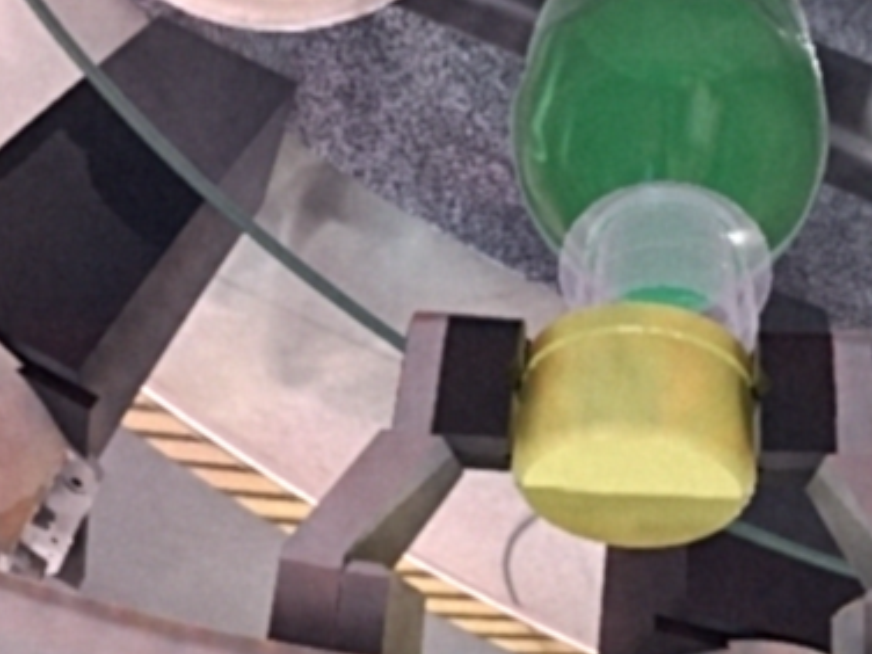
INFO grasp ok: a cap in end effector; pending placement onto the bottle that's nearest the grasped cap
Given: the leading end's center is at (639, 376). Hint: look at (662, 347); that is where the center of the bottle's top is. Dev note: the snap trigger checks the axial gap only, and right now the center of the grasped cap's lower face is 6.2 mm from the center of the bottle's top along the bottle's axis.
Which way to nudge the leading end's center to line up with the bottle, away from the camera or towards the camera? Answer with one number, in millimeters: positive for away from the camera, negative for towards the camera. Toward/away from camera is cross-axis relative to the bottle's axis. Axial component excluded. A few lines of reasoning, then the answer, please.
Leading end at (639, 376), bottle at (662, 347)
Gap along the axis ≈ 6.2 mm
Pushed straight on, it lands at (640, 348)
Its miss has a component of 1.8 px away from the camera
Scale that way ≈ 5.39 px/mm
Offset = 1.8 / 5.39 = 0.3 mm
Answer: -0.3
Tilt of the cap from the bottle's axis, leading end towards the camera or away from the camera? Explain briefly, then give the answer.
Leading end at (639, 376)
10 mm back along its center line: (635, 437)
If it were straight, that would be at (636, 427)
The difference has a component of 10.9 px away from the camera
At about 5.41 px/mm, that's 10.9 / 5.41 = 2.0 mm
Its back end leans asin(2.0 / 10) = 12° that way, so its leading end points towards the camera
Answer: towards
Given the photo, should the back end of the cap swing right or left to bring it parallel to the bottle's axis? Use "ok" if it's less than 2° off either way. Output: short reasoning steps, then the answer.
Leading end at (639, 376)
10 mm back along its center line: (635, 437)
If it were straight, that would be at (636, 427)
The difference has a component of 0.4 px left
At about 7.82 px/mm, that's 0.4 / 7.82 = 0.1 mm
Its back end leans asin(0.1 / 10) = 1° that way, so its leading end points right
Answer: ok
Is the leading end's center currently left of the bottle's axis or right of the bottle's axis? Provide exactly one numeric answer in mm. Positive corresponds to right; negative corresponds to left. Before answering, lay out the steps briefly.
Leading end at (639, 376), bottle at (662, 347)
Gap along the axis ≈ 6.2 mm
Pushed straight on, it lands at (640, 348)
Its miss has a component of 22.2 px left
Scale that way ≈ 7.13 px/mm
Offset = 22.2 / 7.13 = 3.1 mm
Answer: -3.1
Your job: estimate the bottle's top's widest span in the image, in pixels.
181 px
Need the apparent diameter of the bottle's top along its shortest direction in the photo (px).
137 px
